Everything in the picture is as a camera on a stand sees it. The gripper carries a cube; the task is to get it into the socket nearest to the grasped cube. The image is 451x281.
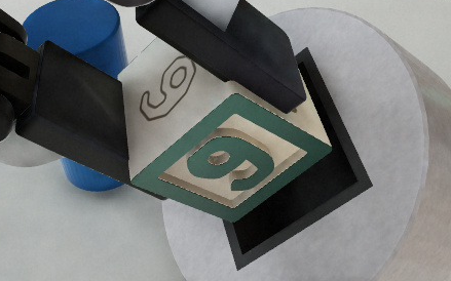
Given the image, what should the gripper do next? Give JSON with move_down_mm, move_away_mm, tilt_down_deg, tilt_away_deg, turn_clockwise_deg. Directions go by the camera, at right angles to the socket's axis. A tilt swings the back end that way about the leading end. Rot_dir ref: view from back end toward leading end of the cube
{"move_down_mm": 3.7, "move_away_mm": -1.3, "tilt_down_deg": 5, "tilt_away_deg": -6, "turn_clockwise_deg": 2}
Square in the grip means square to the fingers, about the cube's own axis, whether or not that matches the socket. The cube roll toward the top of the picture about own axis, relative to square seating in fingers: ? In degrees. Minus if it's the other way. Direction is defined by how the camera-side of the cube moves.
2
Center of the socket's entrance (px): (273, 155)
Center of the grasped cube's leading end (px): (264, 135)
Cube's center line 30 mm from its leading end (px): (168, 83)
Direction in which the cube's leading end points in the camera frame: [0.68, 0.41, 0.62]
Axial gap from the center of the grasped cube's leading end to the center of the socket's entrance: 3.9 mm
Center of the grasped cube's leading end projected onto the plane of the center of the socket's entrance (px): (274, 139)
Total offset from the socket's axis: 3.9 mm
